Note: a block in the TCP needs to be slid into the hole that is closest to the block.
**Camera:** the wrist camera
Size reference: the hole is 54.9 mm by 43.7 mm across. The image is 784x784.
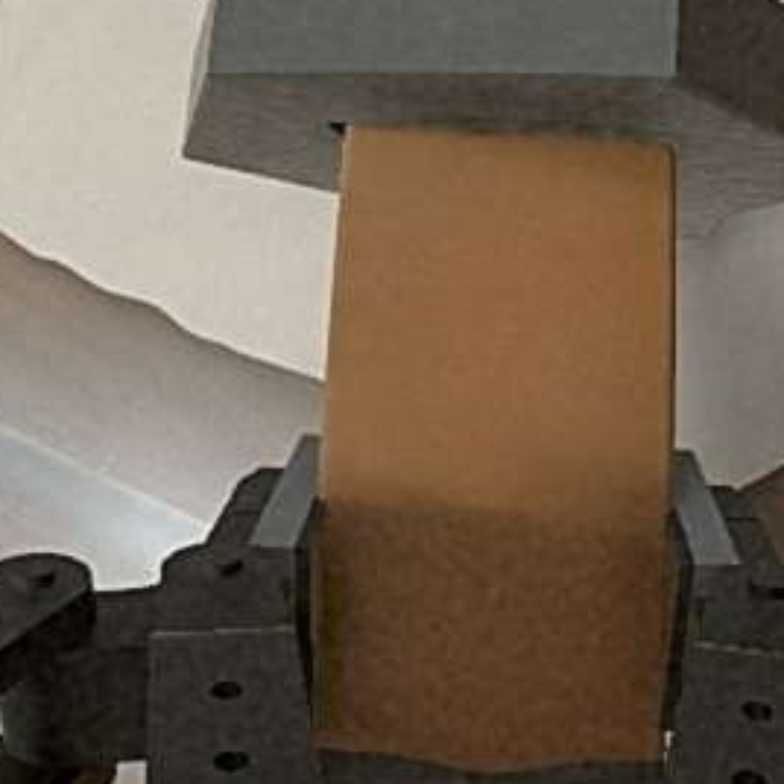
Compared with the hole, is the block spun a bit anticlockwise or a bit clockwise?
clockwise
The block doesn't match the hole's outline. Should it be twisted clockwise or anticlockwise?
anticlockwise
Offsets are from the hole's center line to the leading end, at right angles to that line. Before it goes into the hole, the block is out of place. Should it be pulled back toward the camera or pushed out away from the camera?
Pushed out
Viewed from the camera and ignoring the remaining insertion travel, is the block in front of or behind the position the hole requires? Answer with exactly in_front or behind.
in_front
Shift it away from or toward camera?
Away
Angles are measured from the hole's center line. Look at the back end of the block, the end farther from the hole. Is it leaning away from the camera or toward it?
Toward it
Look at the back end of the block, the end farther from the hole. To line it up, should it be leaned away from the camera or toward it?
Away
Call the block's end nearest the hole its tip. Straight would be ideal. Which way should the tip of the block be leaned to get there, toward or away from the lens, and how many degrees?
Toward the lens, 9°
